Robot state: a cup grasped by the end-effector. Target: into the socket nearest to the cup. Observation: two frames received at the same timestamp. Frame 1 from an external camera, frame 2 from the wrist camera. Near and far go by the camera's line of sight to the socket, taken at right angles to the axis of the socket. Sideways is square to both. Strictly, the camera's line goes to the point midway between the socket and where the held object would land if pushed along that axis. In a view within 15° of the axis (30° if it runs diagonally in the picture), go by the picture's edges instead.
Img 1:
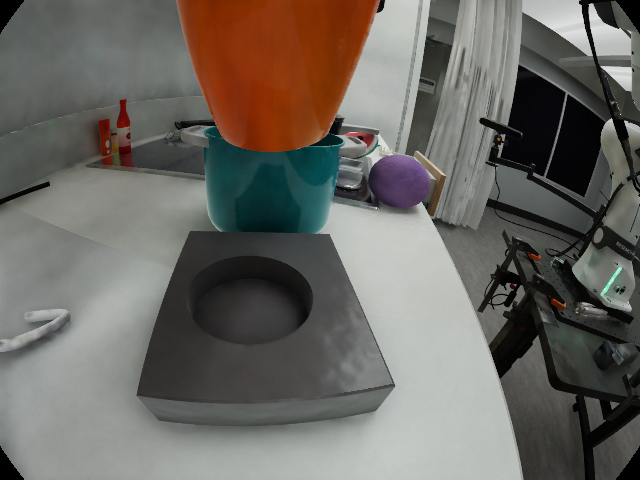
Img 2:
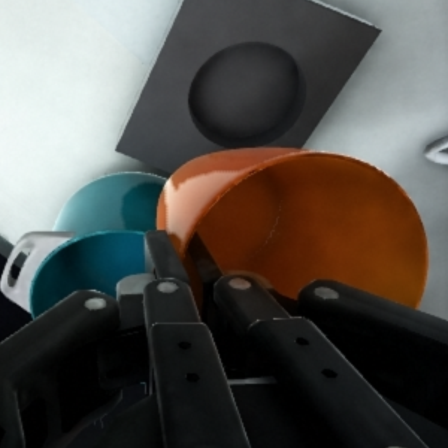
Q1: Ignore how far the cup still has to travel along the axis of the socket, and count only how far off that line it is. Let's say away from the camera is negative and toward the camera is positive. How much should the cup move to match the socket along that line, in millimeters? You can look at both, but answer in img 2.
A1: +19.1 mm
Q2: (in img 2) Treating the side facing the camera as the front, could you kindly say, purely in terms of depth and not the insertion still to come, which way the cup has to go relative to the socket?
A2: Toward the front
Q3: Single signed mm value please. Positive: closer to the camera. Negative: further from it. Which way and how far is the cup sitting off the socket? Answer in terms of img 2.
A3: -19.1
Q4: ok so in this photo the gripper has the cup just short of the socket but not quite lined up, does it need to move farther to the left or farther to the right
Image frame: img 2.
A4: farther to the right
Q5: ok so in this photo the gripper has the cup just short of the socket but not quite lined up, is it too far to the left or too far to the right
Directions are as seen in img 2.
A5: too far to the left
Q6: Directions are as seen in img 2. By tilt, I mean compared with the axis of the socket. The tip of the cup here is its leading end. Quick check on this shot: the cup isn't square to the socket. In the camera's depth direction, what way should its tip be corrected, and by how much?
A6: Toward the camera, 11°
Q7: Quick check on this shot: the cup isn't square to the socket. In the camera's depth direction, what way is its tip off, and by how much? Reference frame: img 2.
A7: Away from the camera, 11°
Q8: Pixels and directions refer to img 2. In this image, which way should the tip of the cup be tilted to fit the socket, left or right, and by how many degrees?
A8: Right, 18 degrees
